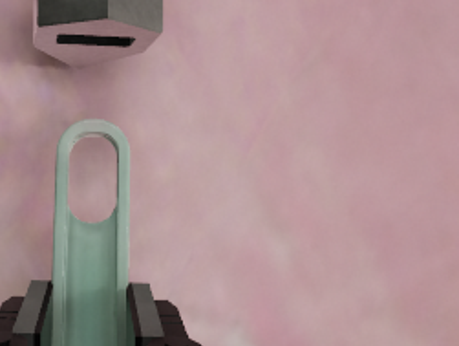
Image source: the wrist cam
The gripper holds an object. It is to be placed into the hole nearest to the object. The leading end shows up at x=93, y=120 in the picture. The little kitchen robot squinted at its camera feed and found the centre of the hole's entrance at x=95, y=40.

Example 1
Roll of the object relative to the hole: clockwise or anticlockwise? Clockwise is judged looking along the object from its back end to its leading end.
anticlockwise
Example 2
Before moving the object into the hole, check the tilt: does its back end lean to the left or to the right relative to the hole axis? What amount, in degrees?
0.7° left
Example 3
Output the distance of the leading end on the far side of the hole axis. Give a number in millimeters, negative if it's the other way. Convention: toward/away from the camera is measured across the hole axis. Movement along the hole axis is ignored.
-3.4
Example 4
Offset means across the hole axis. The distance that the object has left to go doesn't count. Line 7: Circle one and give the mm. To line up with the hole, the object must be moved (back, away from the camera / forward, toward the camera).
Back, away from the camera, 3.4 mm
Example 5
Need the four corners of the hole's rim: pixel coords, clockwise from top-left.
x=58, y=33, x=137, y=37, x=129, y=47, x=55, y=43
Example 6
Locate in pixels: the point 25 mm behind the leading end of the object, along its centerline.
x=91, y=208
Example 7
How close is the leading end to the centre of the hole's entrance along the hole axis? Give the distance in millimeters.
23.7 mm
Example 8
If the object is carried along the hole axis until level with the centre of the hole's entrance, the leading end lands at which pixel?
x=94, y=37
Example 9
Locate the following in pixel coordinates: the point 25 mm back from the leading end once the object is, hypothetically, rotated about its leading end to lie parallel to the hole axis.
x=93, y=208
